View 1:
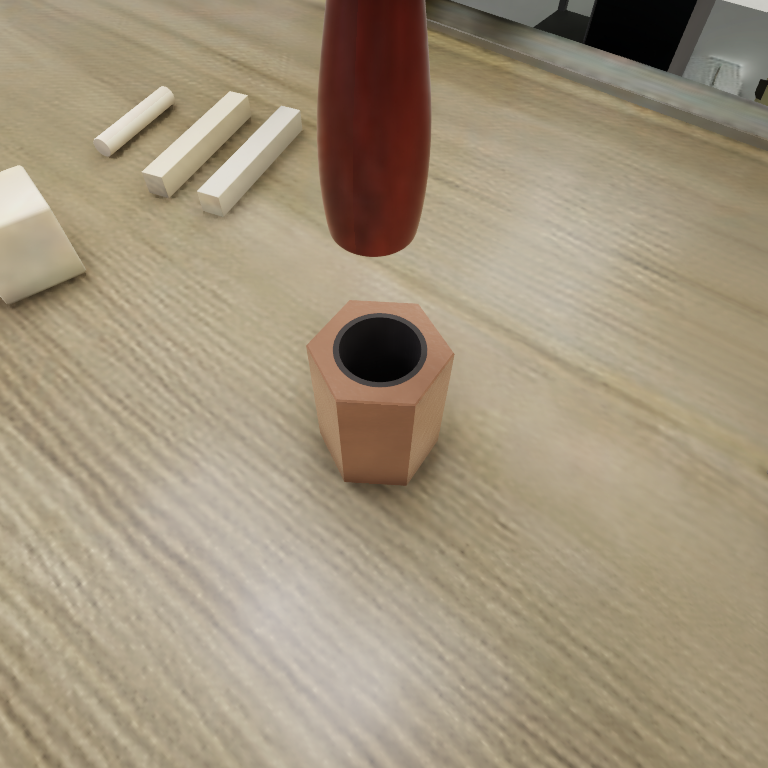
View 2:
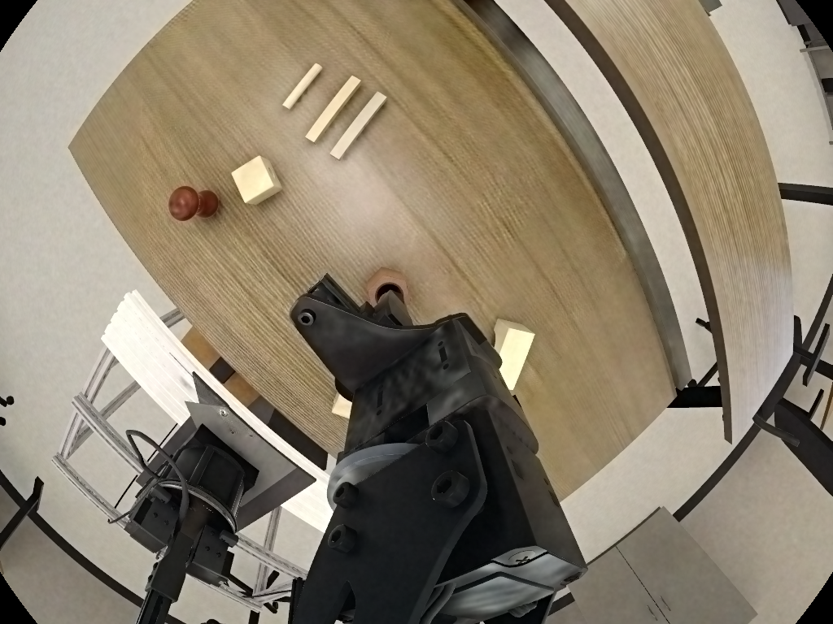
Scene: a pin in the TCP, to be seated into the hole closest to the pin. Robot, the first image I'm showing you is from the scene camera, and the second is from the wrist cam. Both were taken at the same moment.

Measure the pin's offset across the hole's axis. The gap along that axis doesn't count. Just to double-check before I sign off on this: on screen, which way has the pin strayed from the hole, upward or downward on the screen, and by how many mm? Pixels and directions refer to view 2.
Upward, 3.0 mm
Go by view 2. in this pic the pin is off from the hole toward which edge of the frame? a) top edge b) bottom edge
a
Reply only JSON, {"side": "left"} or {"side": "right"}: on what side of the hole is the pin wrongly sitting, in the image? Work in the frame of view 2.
{"side": "left"}
